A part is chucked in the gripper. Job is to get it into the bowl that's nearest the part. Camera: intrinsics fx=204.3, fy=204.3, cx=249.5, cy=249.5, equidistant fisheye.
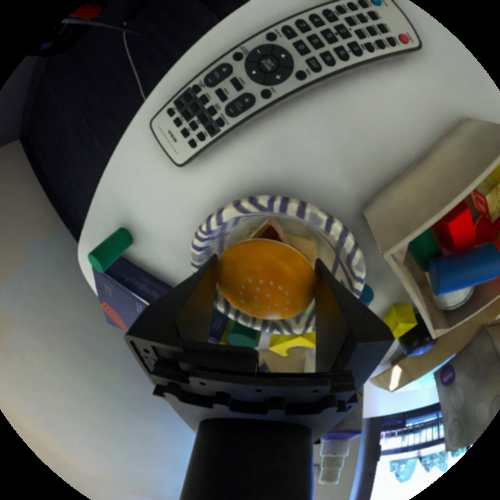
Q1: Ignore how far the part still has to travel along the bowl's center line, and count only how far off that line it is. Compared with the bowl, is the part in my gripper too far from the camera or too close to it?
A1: It's too close to the camera.
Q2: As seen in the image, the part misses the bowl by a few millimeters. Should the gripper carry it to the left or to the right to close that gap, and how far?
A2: To the right, 5.9 mm
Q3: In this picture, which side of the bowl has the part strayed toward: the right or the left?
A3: It has strayed toward the left.
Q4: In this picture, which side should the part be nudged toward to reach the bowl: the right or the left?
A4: It should be nudged toward the right.
